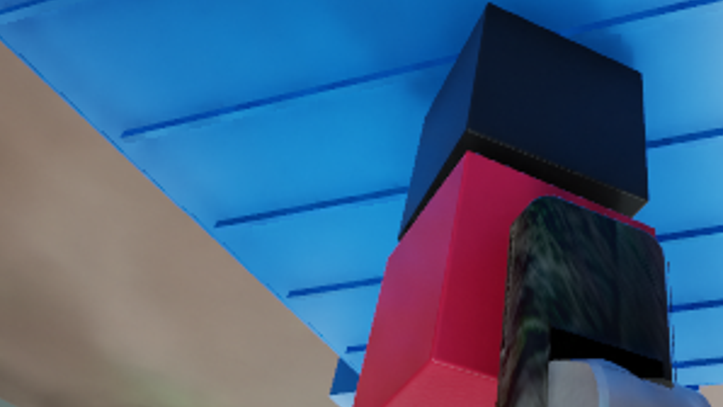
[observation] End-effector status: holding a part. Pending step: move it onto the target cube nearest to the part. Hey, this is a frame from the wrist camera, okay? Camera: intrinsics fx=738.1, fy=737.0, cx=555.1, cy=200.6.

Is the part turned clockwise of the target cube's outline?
Yes.

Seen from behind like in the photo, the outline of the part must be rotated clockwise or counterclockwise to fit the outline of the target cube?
counterclockwise

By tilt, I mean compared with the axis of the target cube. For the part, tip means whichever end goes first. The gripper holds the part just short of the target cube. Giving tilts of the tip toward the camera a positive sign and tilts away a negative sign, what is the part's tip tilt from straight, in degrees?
+2°

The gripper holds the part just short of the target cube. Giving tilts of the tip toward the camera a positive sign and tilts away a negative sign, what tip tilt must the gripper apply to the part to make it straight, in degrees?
-2°

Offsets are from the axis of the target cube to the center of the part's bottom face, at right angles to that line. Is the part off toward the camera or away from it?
toward

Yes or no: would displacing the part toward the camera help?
No

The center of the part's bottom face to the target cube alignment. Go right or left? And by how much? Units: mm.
left, 0.1 mm

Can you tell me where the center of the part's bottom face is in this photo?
[516, 243]

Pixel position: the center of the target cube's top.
[517, 222]

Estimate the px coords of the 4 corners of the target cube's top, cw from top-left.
[466, 127], [651, 201], [557, 295], [394, 242]

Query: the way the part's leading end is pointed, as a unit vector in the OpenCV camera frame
[0.05, -0.78, 0.63]

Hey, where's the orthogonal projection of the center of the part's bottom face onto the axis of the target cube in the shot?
[514, 251]

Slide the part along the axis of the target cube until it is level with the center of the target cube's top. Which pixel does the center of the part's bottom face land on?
[518, 214]
